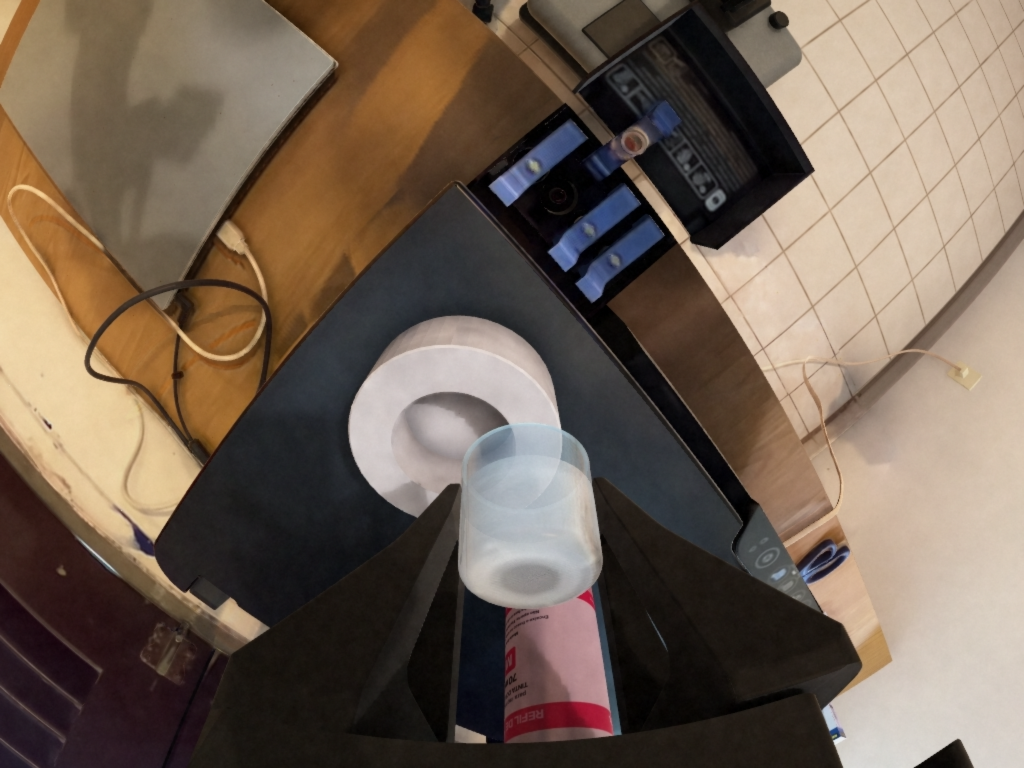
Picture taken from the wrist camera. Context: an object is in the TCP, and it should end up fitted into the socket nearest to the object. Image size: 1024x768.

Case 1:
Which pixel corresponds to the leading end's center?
[525, 471]
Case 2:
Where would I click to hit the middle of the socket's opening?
[452, 447]
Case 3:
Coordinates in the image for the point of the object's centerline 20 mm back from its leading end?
[528, 527]
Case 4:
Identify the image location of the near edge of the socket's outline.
[454, 391]
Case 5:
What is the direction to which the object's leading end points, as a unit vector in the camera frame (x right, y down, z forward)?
[-0.01, -0.56, 0.83]
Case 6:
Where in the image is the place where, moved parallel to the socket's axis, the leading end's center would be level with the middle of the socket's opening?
[524, 443]
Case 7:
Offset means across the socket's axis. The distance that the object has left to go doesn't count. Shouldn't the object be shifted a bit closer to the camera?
No
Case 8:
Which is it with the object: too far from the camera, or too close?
Too close to the camera, 4 mm.
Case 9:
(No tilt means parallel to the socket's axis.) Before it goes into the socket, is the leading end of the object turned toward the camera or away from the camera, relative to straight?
toward
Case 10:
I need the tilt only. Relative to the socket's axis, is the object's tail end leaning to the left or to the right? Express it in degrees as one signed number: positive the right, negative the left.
1
